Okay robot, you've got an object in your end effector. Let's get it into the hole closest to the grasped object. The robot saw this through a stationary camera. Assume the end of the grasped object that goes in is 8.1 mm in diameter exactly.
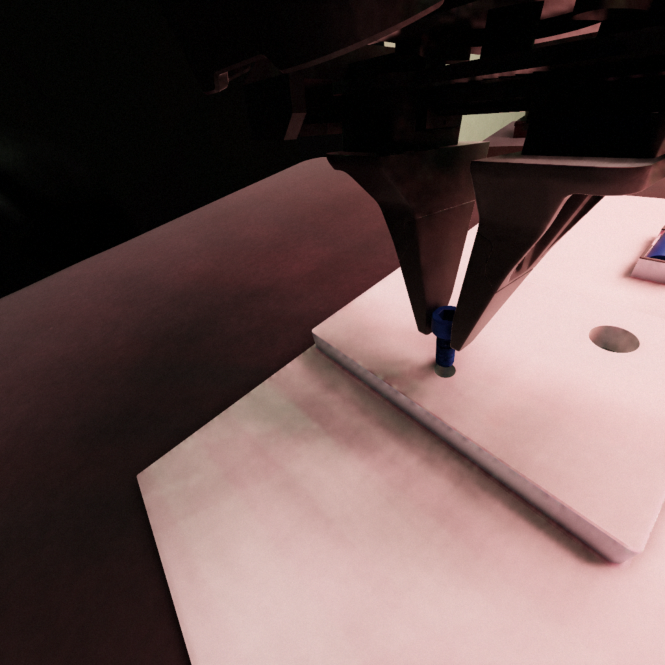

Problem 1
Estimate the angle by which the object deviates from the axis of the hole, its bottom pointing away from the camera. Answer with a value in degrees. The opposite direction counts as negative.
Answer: 0
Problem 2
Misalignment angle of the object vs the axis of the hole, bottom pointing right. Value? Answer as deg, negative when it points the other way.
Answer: -1
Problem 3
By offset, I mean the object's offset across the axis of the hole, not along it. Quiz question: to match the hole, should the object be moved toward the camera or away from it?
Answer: Toward it
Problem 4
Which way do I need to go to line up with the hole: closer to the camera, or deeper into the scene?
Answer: Closer to the camera.
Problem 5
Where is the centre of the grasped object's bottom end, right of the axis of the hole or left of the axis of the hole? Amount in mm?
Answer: Left, 0.3 mm
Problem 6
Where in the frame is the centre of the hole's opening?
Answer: [444, 369]
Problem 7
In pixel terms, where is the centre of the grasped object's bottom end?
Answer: [444, 361]
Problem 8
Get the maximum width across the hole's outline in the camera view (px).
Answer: 21 px
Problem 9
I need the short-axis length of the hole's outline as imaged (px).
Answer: 15 px
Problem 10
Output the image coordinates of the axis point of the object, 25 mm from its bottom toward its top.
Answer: [447, 321]
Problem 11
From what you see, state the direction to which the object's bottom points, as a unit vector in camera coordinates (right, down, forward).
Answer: [0.19, 0.72, 0.66]
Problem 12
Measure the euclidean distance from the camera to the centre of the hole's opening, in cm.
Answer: 14.8 cm
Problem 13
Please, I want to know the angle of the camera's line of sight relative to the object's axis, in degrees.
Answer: 41°
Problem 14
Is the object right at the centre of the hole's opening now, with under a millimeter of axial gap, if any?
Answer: Yes
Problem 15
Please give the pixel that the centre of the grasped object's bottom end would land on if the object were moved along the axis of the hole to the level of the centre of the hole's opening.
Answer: [444, 361]
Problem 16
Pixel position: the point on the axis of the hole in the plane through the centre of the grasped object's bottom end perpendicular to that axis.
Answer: [444, 369]
